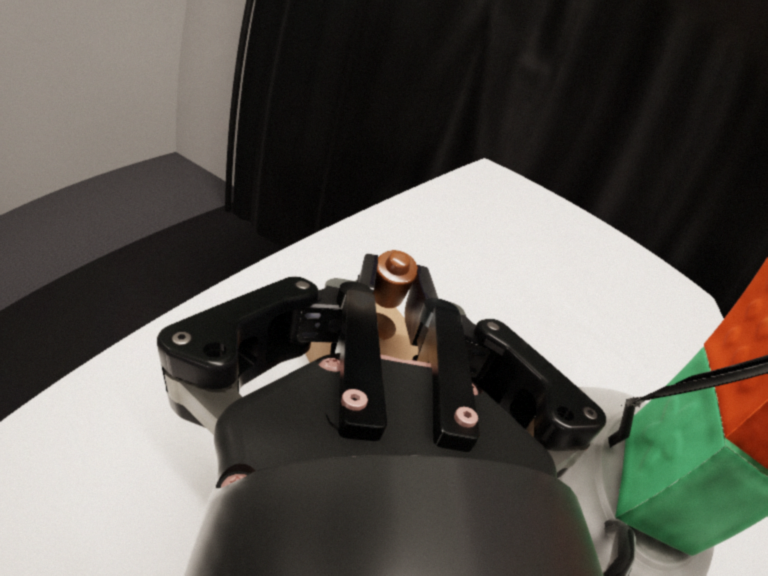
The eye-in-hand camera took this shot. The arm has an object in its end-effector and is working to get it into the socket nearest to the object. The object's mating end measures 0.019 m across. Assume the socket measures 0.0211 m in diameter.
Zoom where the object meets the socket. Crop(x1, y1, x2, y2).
crop(290, 200, 470, 380)
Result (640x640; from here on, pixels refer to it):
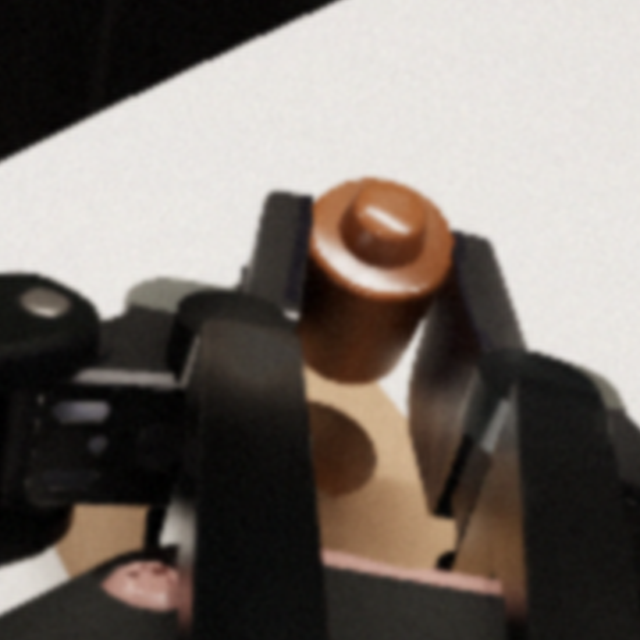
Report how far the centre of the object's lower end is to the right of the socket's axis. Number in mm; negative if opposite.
0
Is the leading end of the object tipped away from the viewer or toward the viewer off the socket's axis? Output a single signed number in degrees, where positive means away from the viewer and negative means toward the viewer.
17
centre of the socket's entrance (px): (311, 446)
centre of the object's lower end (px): (347, 335)
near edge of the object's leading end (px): (331, 383)
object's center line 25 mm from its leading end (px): (383, 230)
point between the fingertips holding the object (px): (360, 283)
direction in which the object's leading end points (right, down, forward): [-0.17, 0.55, 0.82]
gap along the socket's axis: 23 mm
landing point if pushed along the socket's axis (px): (310, 446)
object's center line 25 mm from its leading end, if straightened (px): (395, 194)
